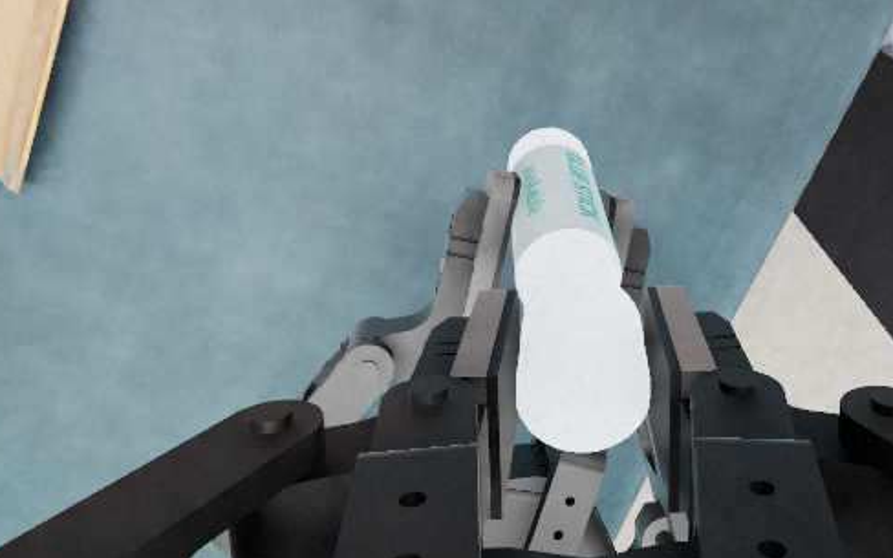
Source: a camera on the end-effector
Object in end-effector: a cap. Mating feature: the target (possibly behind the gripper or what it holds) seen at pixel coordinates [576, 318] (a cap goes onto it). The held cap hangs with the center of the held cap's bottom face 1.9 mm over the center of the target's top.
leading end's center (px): (581,330)
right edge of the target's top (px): (626,308)
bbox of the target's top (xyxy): [524, 273, 626, 360]
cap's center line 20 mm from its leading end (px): (583,383)
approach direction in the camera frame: [-0.14, -0.37, 0.92]
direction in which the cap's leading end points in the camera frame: [-0.05, -0.28, 0.96]
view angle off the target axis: 32 deg
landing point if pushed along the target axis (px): (580,325)
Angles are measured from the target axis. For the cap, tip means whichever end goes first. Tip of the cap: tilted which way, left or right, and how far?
4° to the right
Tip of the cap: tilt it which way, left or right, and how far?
4° to the left
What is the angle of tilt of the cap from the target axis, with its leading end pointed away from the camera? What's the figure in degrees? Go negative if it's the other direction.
6
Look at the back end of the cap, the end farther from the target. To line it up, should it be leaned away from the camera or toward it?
Away
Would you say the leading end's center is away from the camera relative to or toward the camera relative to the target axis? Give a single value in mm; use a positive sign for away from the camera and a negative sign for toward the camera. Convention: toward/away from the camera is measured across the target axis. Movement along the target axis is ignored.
2
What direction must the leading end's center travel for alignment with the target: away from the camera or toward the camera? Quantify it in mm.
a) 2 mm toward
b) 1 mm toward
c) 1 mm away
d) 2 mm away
a
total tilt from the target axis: 8 deg
